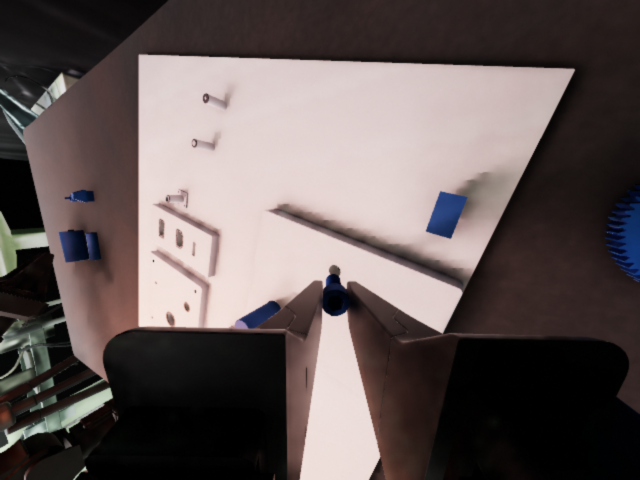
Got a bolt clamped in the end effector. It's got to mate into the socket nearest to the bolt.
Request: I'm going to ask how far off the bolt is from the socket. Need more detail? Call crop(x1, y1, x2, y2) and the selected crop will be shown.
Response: crop(270, 200, 390, 320)
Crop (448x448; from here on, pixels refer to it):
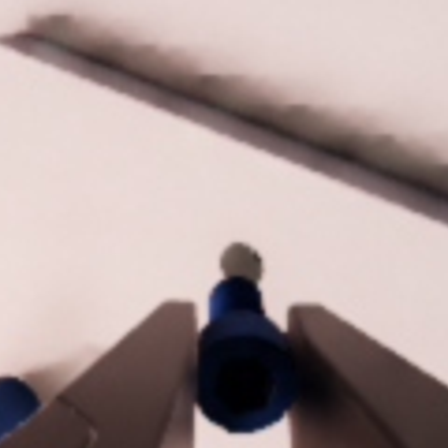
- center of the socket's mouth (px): x=241, y=265
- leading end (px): x=235, y=300
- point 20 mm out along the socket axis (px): x=191, y=297
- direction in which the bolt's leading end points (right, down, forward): [0.02, -0.18, 0.98]
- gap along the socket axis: 32 mm
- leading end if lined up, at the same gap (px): x=155, y=320
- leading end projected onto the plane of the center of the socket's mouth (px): x=311, y=247
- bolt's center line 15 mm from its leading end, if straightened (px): x=186, y=334
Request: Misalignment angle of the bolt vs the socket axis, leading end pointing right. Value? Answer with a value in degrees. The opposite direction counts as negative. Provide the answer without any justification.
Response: -28
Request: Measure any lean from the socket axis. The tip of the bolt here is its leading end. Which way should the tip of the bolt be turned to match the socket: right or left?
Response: Right
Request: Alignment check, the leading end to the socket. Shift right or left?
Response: left
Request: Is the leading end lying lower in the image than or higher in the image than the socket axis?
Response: higher
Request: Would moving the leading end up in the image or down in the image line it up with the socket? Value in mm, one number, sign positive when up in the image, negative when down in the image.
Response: -6
